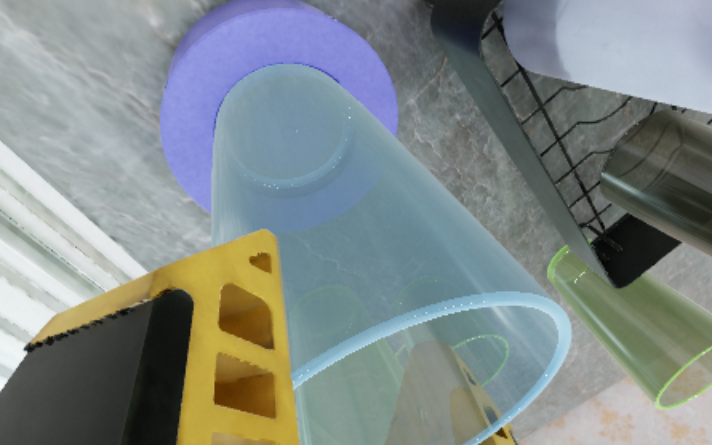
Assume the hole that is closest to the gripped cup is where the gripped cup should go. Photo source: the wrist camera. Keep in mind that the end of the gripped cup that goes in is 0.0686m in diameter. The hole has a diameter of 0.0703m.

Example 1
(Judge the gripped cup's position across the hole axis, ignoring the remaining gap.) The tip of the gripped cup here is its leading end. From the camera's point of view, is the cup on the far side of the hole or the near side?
The near side
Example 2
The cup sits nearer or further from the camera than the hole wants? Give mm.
Nearer, 5.3 mm.
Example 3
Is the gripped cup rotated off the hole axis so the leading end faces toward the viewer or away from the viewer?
toward
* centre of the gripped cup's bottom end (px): [287, 130]
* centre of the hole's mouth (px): [290, 136]
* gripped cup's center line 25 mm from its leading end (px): [299, 157]
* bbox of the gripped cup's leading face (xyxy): [215, 62, 352, 185]
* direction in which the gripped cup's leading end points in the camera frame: [-0.34, -0.60, 0.72]
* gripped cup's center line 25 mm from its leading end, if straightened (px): [298, 152]
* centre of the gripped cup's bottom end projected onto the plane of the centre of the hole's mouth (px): [286, 127]
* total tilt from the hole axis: 6°
